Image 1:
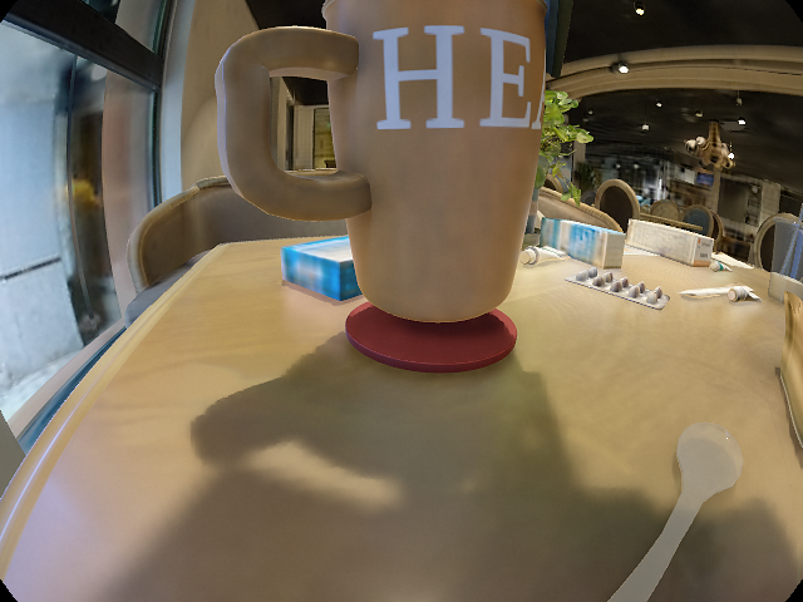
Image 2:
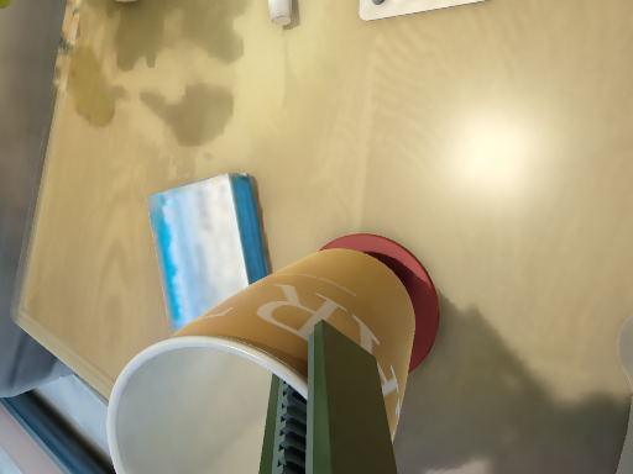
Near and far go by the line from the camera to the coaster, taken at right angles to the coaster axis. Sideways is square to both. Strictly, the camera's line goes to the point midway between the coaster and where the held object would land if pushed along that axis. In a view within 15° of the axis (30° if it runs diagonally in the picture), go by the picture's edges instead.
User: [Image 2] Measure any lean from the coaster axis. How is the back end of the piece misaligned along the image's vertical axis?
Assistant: Tilted down

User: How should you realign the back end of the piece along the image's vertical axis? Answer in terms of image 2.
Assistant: Tilt it up

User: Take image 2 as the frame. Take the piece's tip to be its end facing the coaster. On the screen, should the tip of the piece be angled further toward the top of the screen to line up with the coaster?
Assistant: No

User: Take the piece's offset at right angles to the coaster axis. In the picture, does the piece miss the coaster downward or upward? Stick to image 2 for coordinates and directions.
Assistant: It misses upward in the picture.

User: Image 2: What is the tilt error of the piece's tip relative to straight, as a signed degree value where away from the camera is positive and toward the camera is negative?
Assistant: +2°

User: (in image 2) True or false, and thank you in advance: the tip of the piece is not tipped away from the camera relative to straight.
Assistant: False
